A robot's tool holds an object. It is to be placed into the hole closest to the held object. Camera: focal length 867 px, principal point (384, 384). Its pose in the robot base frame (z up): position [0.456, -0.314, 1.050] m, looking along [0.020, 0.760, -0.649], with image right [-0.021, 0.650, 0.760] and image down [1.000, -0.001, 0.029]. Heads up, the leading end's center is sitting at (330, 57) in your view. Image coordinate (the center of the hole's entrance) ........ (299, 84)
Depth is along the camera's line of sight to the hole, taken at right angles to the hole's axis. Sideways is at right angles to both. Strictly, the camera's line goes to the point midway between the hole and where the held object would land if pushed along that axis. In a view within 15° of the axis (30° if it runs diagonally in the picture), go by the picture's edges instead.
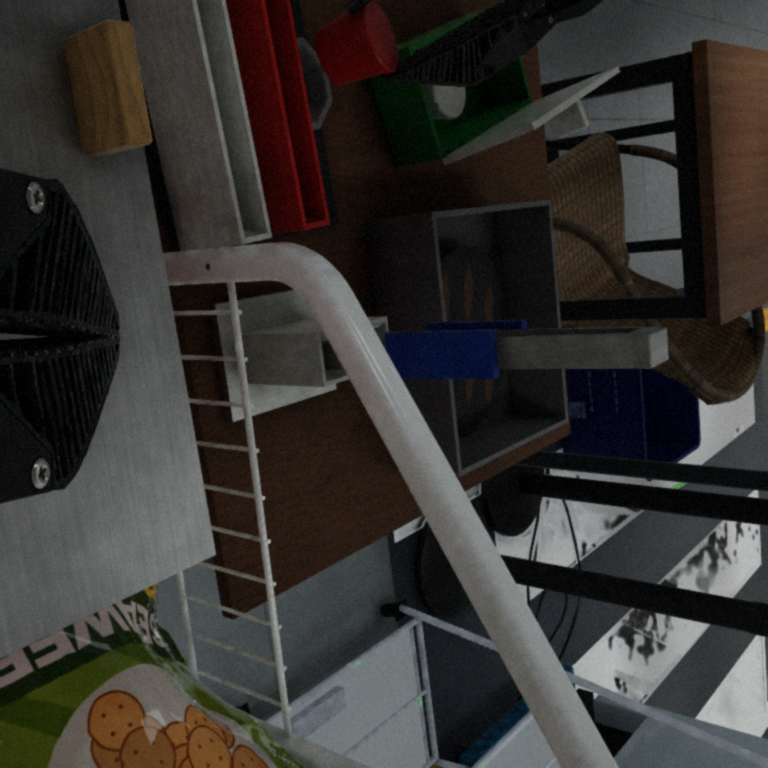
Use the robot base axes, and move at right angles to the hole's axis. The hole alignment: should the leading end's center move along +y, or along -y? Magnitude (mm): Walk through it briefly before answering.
Move toward the bottom of the picture ≈ 9.5 mm, along [0.90, 0.43, 0.00]
Move to the far side ≈ 9.4 mm, along [-0.43, 0.90, 0.00]
y: 9.5 × 0.43 + 9.4 × 0.9 = 12.5 mm
Answer: +y, 12.5 mm
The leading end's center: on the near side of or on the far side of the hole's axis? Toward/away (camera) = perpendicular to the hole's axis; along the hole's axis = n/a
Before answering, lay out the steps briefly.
Leading end at (330, 57), hole at (299, 84)
Gap along the axis ≈ 37.7 mm
Pushed straight in, it lands at (284, 71)
Its miss has a component of 10.8 px to the near side
Scale that way ≈ 1.15 px/mm
Offset = 10.8 / 1.15 = 9.4 mm
Answer: near side
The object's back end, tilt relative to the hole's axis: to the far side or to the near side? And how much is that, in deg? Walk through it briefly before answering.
Leading end at (330, 57)
30 mm back along its center line: (376, 37)
If it were straight, that would be at (369, 45)
The difference has a component of 10.2 px to the far side
At about 1.14 px/mm, that's 10.2 / 1.14 = 8.9 mm
Its back end leans asin(8.9 / 30) = 17° that way, so its leading end points to the near side
Answer: far side, 17 degrees
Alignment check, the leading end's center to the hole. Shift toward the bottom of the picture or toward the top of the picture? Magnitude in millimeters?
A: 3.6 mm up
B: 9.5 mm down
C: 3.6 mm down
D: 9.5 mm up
B
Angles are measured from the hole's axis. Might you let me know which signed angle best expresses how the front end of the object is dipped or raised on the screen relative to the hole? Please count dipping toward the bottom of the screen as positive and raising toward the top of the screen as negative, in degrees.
+6°
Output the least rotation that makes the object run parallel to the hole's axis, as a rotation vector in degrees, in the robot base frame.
[13, 13, 0]
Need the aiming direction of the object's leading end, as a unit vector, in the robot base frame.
[0.22, -0.22, -0.95]
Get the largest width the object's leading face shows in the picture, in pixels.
61 px
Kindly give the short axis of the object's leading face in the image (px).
23 px
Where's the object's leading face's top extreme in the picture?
(319, 29)
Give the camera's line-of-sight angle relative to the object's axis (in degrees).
66 degrees
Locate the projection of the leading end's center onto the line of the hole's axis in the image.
(345, 71)
